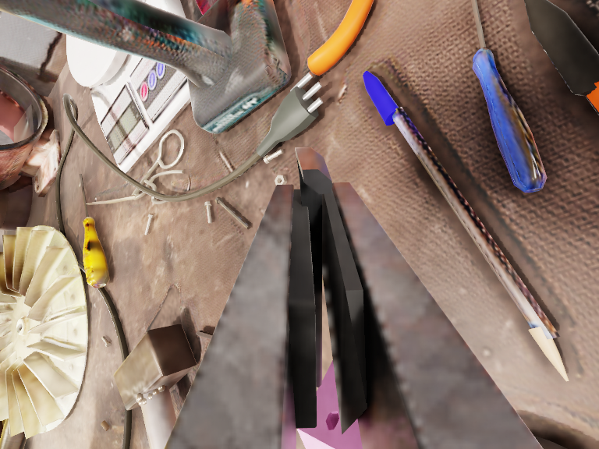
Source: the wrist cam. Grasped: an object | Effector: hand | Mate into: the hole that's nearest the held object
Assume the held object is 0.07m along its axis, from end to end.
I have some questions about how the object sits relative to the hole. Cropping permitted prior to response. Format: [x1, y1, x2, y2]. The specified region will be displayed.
[270, 279, 440, 449]
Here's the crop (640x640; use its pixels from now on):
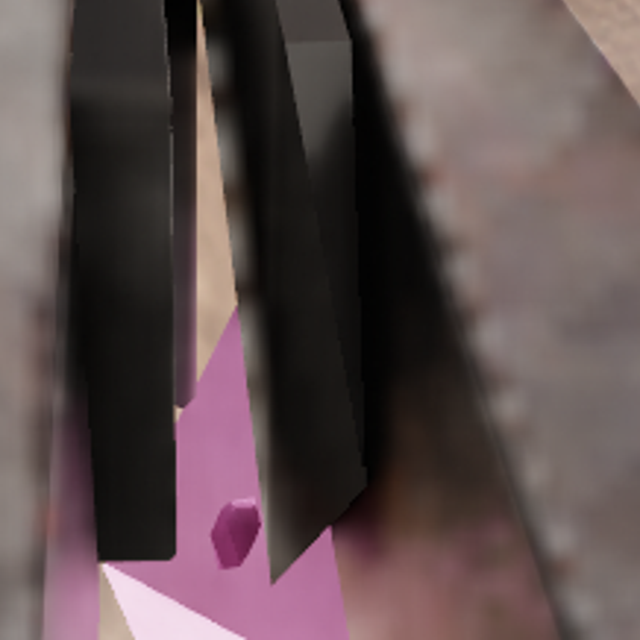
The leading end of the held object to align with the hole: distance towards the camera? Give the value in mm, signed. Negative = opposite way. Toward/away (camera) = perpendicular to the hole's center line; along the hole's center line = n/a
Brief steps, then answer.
Leading end at (187, 399), hole at (234, 531)
Gap along the axis ≈ 17.6 mm
Pushed straight in, it lands at (229, 524)
Its miss has a component of 8.5 px farther from the camera
Scale that way ≈ 12.47 px/mm
Offset = 8.5 / 12.47 = 0.7 mm
So: 0.7
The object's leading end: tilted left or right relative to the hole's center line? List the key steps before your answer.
Leading end at (187, 399)
30 mm back along its center line: (172, 105)
If it were straight, that would be at (93, 119)
The difference has a component of 79.1 px right
At about 15.65 px/mm, that's 79.1 / 15.65 = 5.1 mm
Its tail end leans asin(5.1 / 30) = 10° that way, so its leading end points left
So: Left
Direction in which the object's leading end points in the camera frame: [0.06, 0.88, 0.47]
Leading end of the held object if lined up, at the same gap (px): (192, 406)
